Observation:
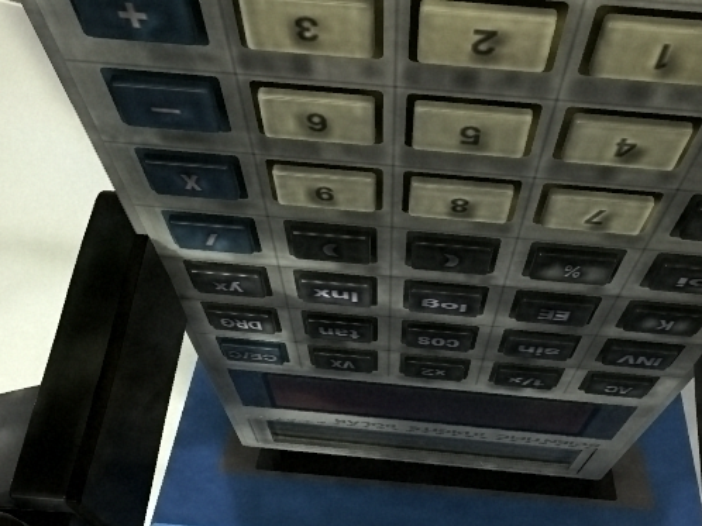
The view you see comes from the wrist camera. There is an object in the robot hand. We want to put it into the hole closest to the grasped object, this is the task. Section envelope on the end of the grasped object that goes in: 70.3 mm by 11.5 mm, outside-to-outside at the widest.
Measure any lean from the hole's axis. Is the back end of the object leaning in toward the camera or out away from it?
toward

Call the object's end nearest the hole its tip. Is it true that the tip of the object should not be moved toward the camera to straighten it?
No

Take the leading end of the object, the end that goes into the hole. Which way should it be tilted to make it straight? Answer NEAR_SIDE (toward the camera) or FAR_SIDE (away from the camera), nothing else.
NEAR_SIDE

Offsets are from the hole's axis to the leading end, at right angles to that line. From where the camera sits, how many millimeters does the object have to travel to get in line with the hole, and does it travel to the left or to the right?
3.5 mm, to the right

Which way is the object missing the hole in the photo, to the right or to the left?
It's missing it to the left.

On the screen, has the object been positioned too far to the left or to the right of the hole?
It has been positioned too far to the left.
